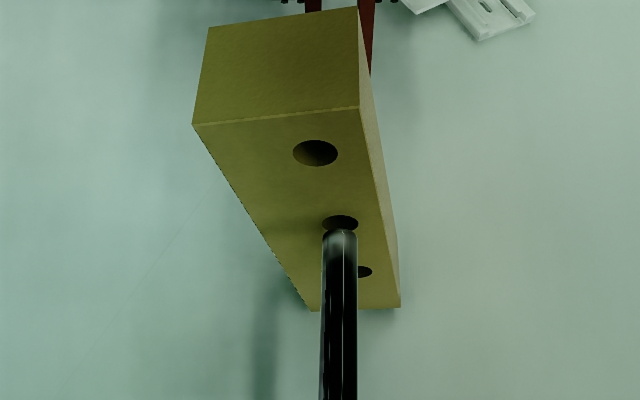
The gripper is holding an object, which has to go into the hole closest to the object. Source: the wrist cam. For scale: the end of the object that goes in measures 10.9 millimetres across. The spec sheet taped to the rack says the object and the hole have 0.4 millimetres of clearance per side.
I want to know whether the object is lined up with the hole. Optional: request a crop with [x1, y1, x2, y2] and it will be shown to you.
[260, 190, 420, 350]
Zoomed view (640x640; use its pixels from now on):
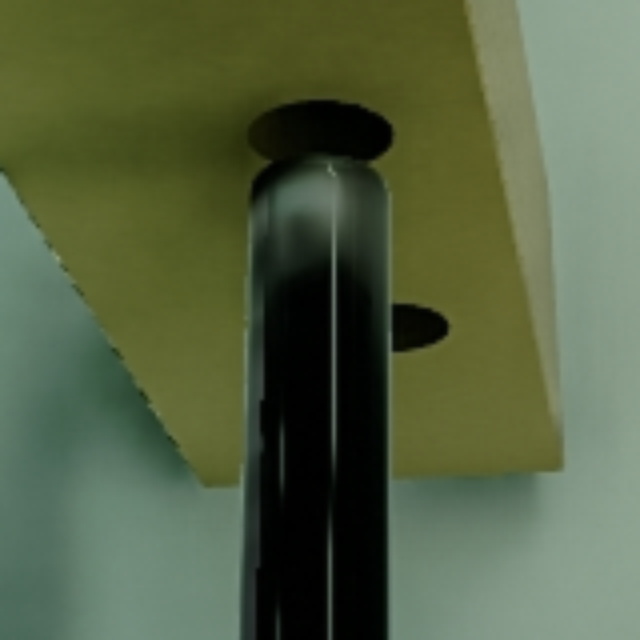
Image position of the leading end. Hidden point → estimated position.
(320, 172)
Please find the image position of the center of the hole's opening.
(320, 136)
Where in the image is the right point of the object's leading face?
(388, 173)
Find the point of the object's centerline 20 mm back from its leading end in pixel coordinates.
(316, 420)
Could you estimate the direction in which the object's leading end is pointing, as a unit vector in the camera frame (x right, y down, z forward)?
[0.03, -0.90, 0.43]
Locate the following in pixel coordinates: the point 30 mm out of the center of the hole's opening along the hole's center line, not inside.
(319, 497)
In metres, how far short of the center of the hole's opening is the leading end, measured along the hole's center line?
0.0041 m
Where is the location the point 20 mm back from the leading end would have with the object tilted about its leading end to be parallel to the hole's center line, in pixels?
(319, 413)
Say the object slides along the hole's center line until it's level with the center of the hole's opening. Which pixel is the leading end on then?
(320, 126)
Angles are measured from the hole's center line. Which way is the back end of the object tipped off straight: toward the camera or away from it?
The back end is tipped away from the camera.
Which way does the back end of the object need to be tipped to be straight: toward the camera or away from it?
The back end needs to be tipped toward the camera.
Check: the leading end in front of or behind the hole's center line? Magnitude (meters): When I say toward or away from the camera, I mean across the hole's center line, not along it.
In front, 0.0018 m
